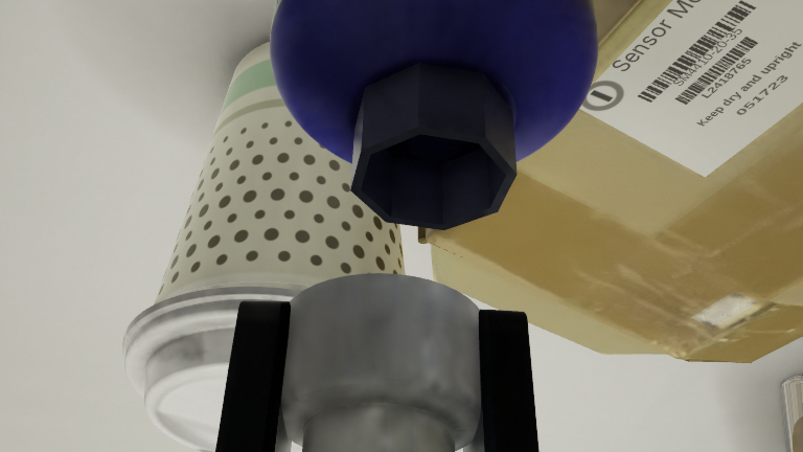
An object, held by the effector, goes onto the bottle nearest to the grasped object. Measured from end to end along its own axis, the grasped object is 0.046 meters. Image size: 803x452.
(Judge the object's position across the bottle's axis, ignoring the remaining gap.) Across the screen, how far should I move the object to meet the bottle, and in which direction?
6.6 mm to the right
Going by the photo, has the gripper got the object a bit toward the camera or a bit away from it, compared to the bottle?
A bit away from the camera, 12.8 mm.
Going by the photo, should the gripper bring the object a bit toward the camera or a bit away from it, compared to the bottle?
A bit toward the camera, 12.8 mm.
